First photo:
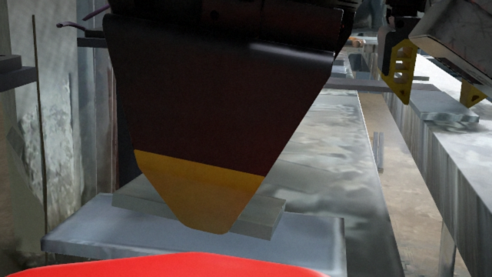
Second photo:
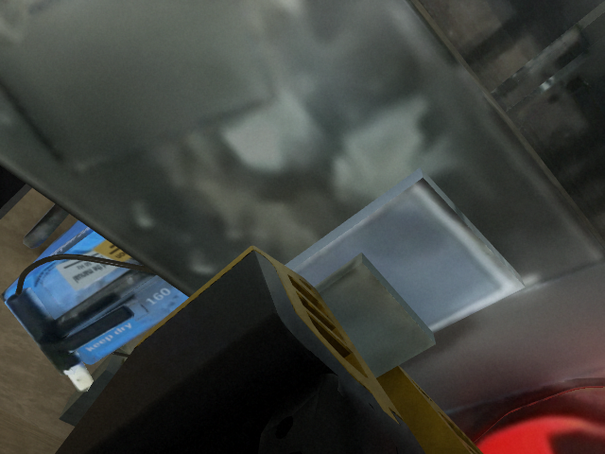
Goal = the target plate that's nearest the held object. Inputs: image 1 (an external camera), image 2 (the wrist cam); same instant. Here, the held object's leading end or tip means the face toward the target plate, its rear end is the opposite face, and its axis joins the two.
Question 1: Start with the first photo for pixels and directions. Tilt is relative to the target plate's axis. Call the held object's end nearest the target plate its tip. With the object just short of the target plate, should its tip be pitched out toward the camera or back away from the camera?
Back away from the camera
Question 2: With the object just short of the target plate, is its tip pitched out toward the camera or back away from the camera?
Out toward the camera
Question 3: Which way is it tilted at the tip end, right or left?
left
